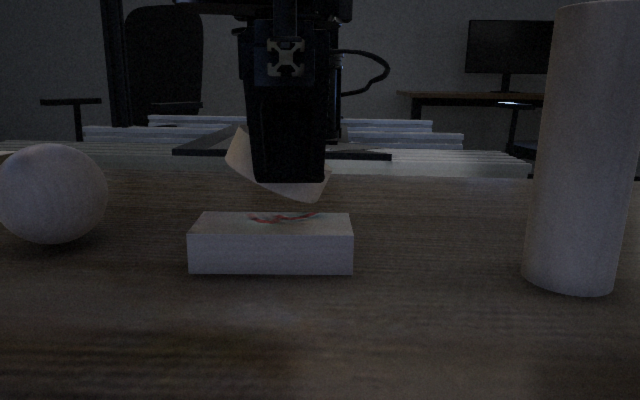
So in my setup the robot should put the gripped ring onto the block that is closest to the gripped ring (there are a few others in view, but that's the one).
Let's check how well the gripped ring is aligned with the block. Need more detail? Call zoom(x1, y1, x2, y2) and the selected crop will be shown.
zoom(100, 0, 450, 350)
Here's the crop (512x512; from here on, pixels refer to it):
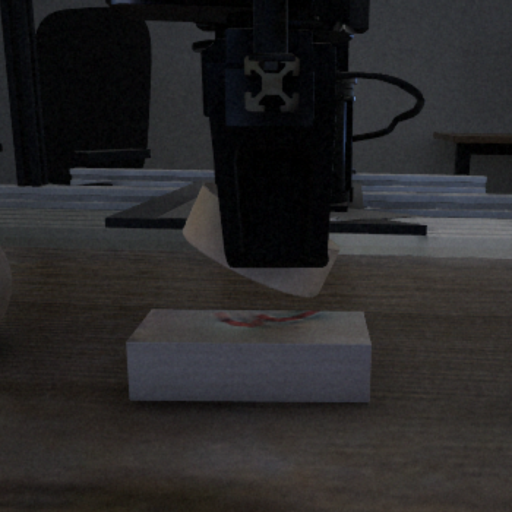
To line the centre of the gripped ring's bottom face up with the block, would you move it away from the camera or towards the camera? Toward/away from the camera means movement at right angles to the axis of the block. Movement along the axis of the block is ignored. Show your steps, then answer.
Lower end at [250, 263], block at [253, 325]
Gap along the axis ≈ 13.2 mm
Pushed straight on, it lands at [251, 308]
Its miss has a component of 16.4 px away from the camera
Scale that way ≈ 1.05 px/mm
Offset = 16.4 / 1.05 = 15.6 mm
Final answer: Towards
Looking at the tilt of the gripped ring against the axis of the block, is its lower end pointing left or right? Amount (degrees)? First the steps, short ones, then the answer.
Lower end at [250, 263]
10 mm back along its center line: [266, 231]
If it were straight, that would be at [250, 227]
The difference has a component of 15.6 px right
At about 3.64 px/mm, that's 15.6 / 3.64 = 4.3 mm
Its back end leans asin(4.3 / 10) = 25° that way, so its lower end points left
Final answer: 25° left
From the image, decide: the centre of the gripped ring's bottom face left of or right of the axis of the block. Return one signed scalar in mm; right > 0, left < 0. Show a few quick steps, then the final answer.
Lower end at [250, 263], block at [253, 325]
Gap along the axis ≈ 13.2 mm
Pushed straight on, it lands at [251, 308]
Its miss has a component of 2.1 px left
Scale that way ≈ 3.68 px/mm
Offset = 2.1 / 3.68 = 0.6 mm
Final answer: -0.6
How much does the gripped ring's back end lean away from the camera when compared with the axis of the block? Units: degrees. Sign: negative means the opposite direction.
0
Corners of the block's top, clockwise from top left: [151, 308], [363, 310], [373, 344], [123, 342]
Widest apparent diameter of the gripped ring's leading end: 149 px
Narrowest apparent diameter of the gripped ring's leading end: 28 px
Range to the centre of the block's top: 17.6 cm
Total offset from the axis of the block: 15.7 mm
